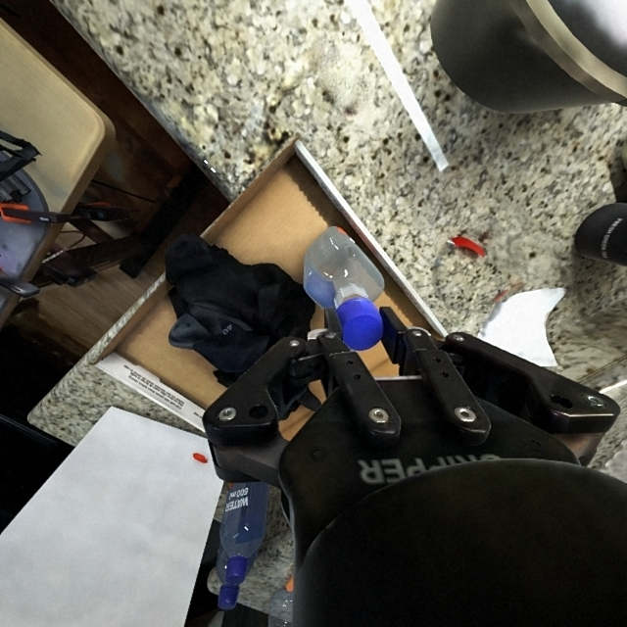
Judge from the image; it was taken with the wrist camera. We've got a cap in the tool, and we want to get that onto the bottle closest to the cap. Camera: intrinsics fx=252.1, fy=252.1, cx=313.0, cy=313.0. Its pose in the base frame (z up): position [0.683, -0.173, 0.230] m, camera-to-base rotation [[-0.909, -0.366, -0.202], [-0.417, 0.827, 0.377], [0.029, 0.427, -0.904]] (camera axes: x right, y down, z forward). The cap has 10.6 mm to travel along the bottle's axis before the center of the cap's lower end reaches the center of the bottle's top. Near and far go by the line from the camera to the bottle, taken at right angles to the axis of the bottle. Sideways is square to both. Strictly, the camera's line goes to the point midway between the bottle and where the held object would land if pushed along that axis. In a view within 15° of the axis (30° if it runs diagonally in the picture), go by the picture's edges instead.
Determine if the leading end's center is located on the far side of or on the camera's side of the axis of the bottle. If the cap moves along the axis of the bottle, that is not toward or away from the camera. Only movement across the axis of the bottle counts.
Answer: far side

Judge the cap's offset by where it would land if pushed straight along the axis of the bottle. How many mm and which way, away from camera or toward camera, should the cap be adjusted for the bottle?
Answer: 3 mm toward the camera.

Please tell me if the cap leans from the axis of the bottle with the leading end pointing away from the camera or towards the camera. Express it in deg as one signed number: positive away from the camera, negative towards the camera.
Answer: 1

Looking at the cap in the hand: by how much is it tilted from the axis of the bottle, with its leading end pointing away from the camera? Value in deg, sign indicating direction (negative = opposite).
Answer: 1
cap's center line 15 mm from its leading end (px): (360, 328)

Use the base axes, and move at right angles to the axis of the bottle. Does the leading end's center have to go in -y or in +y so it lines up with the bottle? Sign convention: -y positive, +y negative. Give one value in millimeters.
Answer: 3

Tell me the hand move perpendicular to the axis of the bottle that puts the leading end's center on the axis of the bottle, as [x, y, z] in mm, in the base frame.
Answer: [0.7, -3.0, 0.0]
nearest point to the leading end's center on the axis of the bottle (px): (356, 314)
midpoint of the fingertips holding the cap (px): (356, 320)

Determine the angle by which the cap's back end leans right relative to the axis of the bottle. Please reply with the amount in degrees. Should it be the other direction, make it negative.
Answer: 1

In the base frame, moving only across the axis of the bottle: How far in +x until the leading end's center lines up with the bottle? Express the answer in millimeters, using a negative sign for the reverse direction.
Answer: 1
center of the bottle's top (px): (354, 308)
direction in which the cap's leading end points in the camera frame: [-0.04, -0.40, 0.91]
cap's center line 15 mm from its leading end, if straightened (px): (359, 328)

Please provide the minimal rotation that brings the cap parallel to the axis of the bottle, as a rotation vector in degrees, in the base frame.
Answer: [-2, 0, 0]
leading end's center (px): (355, 318)
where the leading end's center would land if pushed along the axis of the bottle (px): (353, 312)
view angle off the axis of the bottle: 26°

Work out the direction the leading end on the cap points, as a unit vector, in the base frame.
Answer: [0.00, 0.03, -1.00]
